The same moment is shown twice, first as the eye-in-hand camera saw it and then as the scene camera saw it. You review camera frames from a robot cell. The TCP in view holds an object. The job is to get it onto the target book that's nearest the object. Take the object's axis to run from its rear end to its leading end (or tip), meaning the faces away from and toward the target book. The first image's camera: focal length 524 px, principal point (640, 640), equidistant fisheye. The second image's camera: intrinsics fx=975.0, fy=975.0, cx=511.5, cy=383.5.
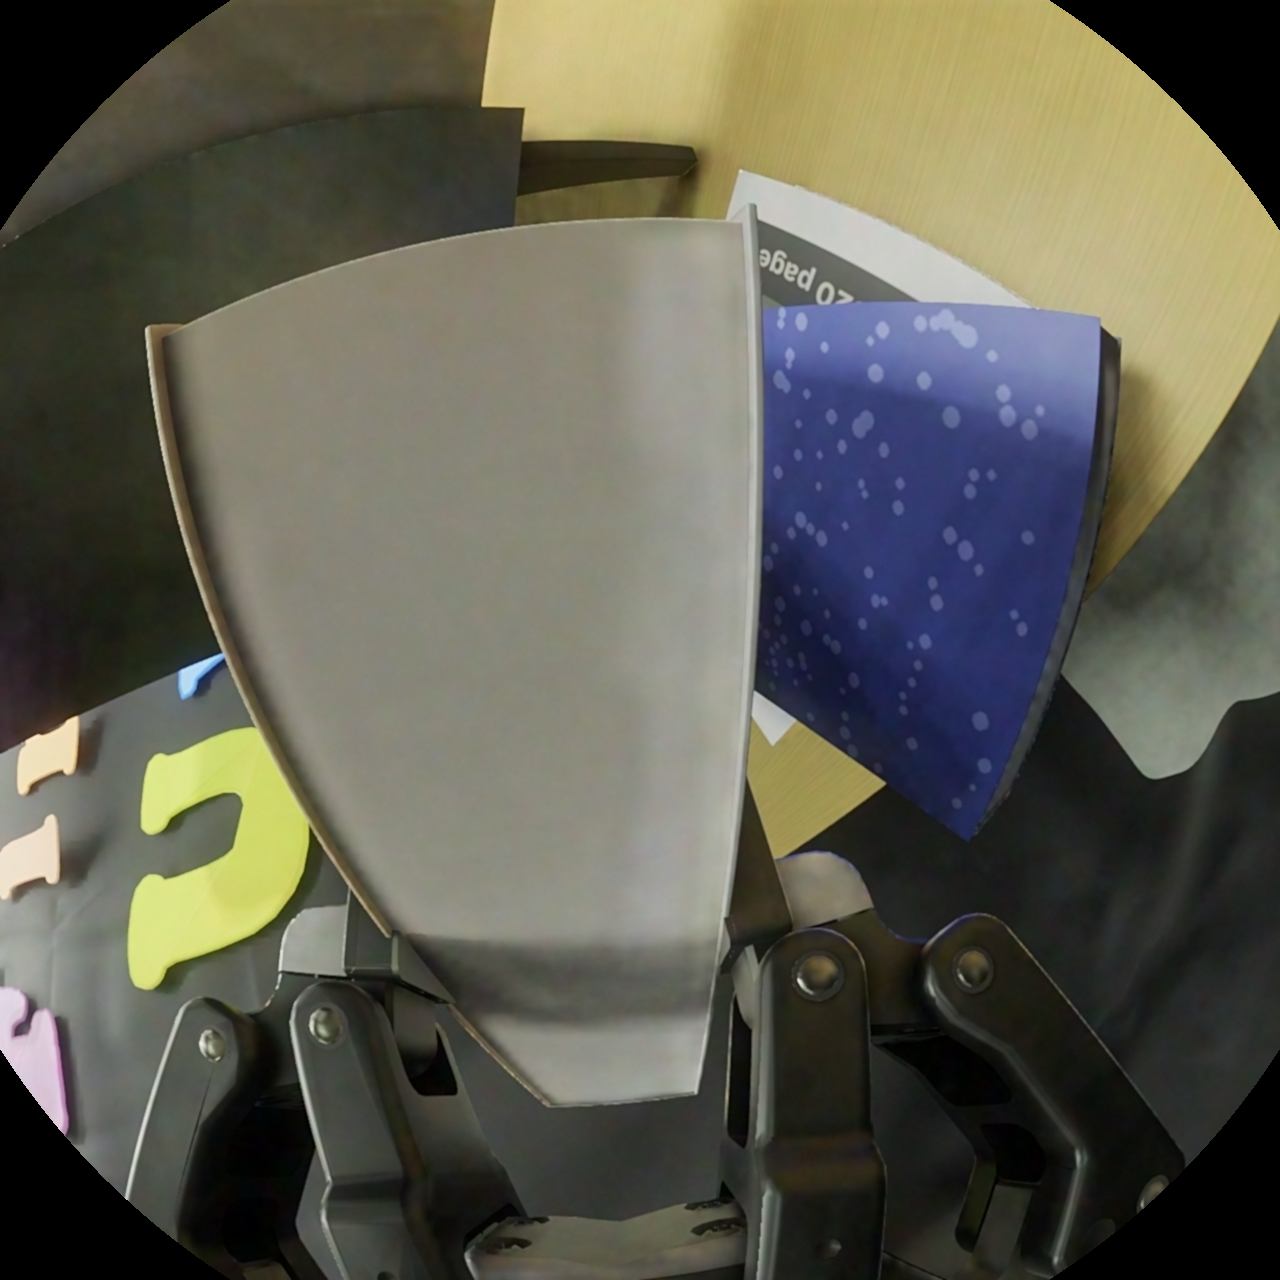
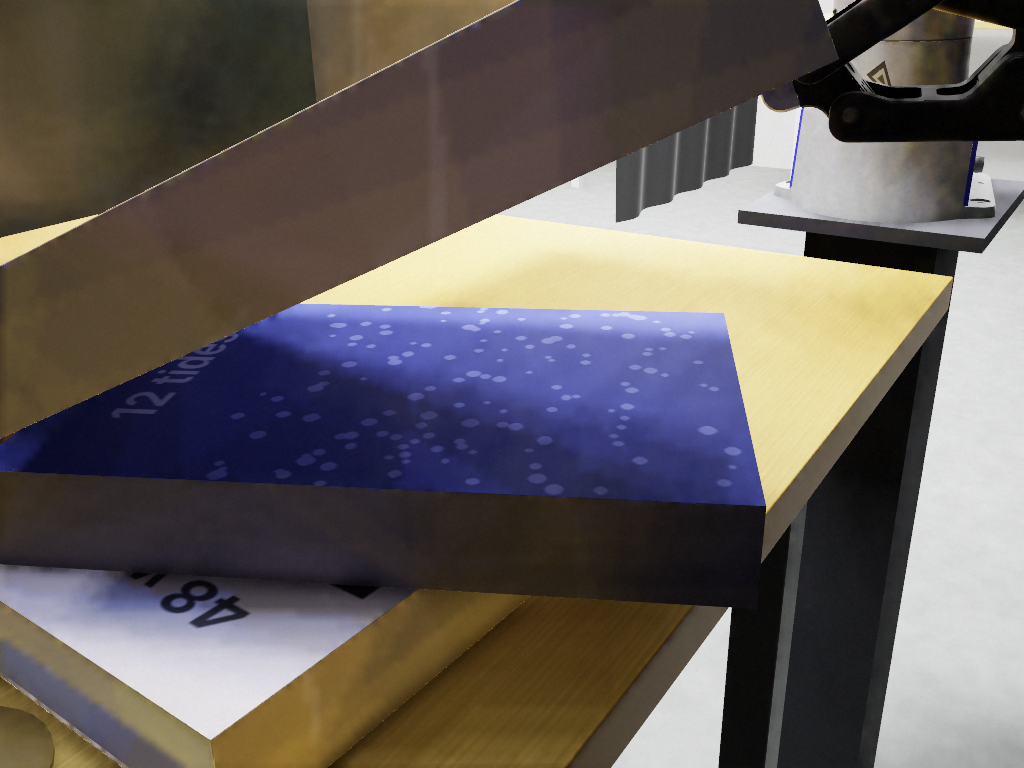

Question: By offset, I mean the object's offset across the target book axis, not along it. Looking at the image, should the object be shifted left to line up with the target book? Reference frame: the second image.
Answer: Yes
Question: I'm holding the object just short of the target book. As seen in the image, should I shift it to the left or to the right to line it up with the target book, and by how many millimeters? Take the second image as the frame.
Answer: To the left, 2.4 mm
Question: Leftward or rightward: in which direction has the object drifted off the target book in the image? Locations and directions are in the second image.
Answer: Rightward
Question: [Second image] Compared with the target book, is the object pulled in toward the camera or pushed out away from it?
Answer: Pulled in
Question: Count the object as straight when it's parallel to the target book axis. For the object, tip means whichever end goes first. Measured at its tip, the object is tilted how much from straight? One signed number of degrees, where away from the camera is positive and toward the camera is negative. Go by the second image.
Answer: -8°
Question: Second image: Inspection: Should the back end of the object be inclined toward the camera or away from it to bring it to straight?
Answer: The back end should be inclined 8° toward the camera.
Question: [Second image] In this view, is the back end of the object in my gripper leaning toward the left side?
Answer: Yes
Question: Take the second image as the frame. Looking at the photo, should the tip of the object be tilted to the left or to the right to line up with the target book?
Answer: To the left.
